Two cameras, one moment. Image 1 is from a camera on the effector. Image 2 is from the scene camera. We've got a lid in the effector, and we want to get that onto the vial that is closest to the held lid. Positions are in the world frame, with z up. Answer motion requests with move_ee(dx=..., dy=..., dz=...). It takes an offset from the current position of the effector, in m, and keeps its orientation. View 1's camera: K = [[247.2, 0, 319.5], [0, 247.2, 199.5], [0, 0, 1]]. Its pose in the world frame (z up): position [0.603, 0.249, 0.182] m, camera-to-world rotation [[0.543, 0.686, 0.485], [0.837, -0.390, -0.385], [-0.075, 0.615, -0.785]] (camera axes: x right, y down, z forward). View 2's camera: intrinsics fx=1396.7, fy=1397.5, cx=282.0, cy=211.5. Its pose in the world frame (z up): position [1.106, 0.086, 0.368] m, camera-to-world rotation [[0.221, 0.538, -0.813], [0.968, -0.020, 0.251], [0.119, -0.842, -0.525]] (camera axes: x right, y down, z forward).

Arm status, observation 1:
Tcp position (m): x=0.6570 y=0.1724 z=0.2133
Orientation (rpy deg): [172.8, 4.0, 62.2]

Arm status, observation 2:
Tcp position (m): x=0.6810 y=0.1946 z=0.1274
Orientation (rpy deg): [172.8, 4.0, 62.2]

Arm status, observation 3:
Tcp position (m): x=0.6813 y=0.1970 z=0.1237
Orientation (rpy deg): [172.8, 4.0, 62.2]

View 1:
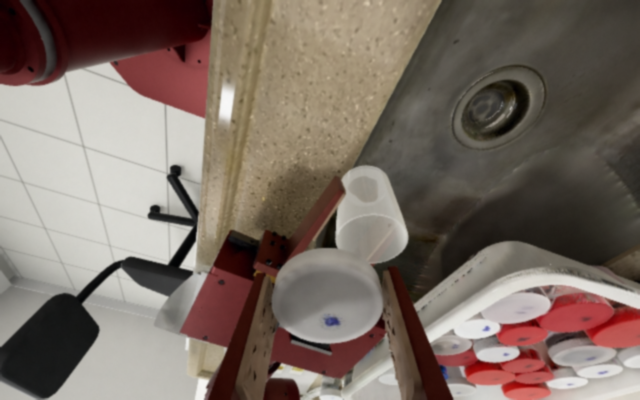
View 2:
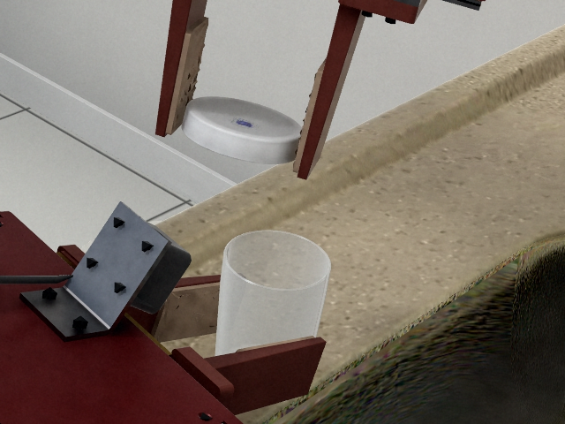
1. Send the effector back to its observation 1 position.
move_ee(dx=-0.0243, dy=-0.0246, dz=0.0896)

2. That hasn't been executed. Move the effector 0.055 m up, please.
move_ee(dx=0.0000, dy=0.0000, dz=0.0550)

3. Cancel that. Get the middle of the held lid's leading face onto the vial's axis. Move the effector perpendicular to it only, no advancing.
move_ee(dx=0.0204, dy=0.0138, dz=0.0000)
